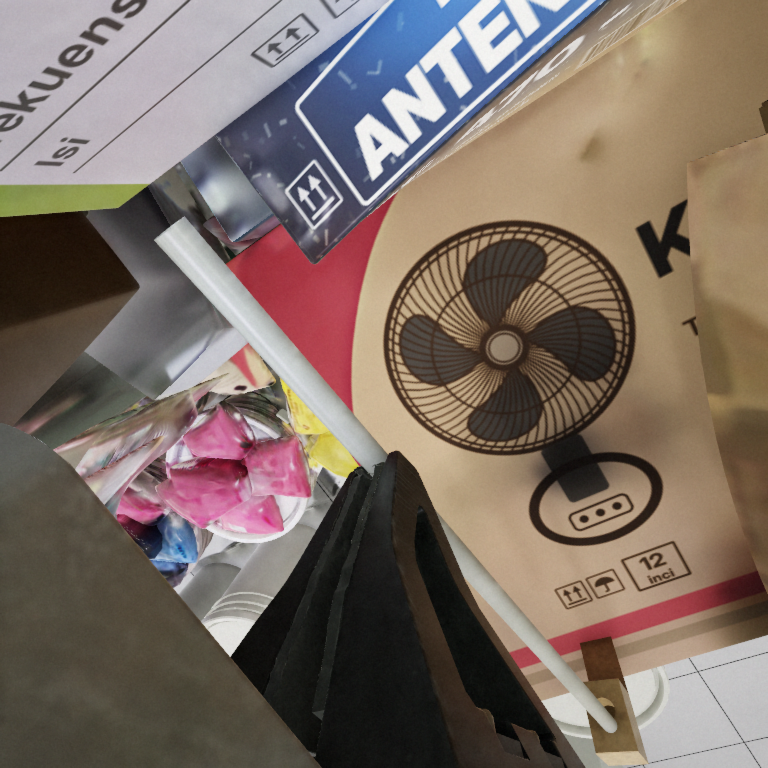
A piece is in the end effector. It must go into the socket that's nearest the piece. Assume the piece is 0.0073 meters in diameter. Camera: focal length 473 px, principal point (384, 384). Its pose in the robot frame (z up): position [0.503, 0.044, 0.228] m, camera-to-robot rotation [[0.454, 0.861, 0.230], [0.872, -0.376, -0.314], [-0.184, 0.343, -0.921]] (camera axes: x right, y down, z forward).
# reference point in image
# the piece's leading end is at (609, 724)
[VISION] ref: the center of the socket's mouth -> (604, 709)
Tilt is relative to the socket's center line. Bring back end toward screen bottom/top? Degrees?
Toward screen bottom, 3.3°
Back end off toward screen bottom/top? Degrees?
Toward screen top, 3.3°
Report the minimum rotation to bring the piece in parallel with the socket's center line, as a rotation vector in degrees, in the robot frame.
[-1, 3, -2]
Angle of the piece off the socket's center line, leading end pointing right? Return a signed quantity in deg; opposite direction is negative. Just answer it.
2.3
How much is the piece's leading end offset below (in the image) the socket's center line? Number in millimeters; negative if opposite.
6.9
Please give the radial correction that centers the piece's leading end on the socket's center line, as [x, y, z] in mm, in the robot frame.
[-2.7, -0.6, -6.4]
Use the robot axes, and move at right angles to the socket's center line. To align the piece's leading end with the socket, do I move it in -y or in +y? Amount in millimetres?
-y, 0.6 mm
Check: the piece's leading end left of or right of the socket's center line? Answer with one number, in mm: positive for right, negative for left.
0.6
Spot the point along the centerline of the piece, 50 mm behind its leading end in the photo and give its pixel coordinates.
(578, 689)
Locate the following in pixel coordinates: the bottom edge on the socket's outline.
(607, 721)
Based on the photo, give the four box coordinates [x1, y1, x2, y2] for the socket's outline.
[593, 697, 615, 722]
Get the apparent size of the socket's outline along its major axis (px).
26 px
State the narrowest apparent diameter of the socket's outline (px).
21 px
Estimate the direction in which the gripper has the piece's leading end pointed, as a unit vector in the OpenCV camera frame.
[0.52, 0.68, 0.51]
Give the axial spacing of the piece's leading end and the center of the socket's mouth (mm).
1.4 mm
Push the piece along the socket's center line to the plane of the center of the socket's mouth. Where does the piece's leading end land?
(610, 725)
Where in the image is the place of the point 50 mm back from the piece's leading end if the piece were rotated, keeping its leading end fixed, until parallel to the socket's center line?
(585, 696)
